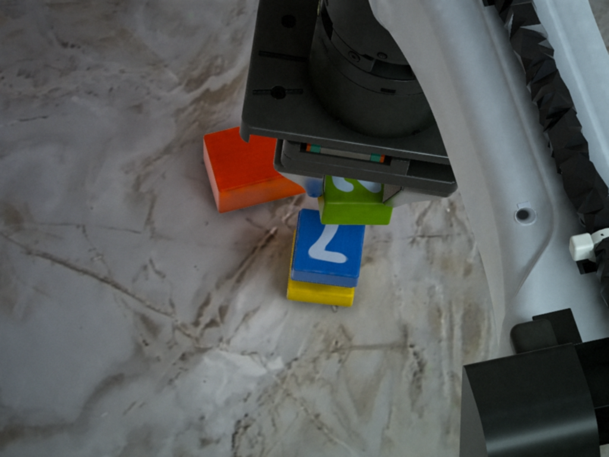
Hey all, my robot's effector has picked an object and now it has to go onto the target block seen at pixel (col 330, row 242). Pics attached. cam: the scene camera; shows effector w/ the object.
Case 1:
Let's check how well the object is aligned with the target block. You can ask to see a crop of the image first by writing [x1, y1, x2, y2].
[230, 110, 450, 330]
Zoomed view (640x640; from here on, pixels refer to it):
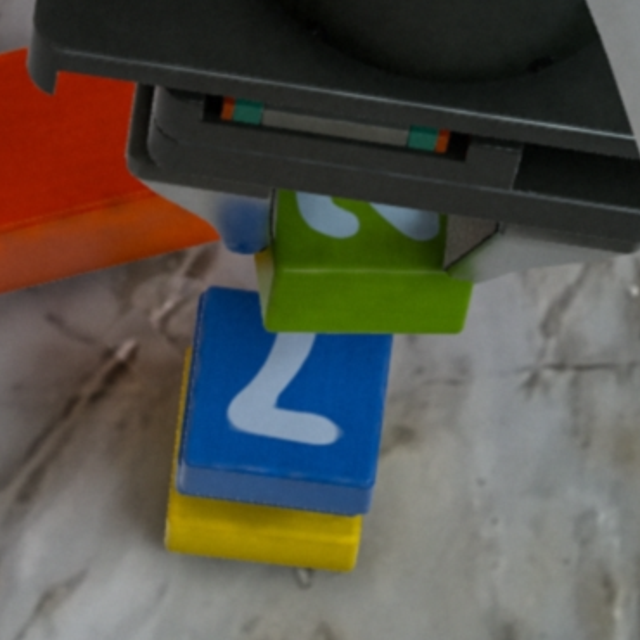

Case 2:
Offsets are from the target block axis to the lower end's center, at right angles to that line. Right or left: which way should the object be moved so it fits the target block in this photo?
left

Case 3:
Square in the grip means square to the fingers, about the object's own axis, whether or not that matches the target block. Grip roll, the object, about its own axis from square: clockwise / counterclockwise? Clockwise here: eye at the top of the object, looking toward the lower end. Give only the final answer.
counterclockwise

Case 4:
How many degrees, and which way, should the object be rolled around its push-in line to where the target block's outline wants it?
10° clockwise.

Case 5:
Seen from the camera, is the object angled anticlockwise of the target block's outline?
Yes

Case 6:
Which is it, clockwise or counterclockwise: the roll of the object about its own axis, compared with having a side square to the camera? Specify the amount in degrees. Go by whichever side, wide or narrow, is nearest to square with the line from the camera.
counterclockwise, 15°

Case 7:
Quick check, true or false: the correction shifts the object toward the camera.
True

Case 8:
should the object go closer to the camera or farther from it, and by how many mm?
closer to the camera, 11 mm

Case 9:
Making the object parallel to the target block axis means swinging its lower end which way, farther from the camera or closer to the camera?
farther

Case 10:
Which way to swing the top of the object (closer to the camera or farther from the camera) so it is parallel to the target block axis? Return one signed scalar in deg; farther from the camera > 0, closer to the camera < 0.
-23

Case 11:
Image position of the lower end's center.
(352, 261)

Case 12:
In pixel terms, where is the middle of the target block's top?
(290, 384)

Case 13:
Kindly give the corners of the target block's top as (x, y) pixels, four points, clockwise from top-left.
(204, 282), (396, 304), (377, 486), (183, 464)

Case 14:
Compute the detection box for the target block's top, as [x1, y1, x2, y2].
[183, 282, 396, 486]

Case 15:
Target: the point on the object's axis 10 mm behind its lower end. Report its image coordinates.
(362, 214)

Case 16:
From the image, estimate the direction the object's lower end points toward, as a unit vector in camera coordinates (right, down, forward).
[-0.12, 0.66, 0.74]

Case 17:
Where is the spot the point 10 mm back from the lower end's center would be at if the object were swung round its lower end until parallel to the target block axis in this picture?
(356, 237)

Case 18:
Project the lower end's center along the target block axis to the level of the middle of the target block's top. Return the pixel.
(343, 319)
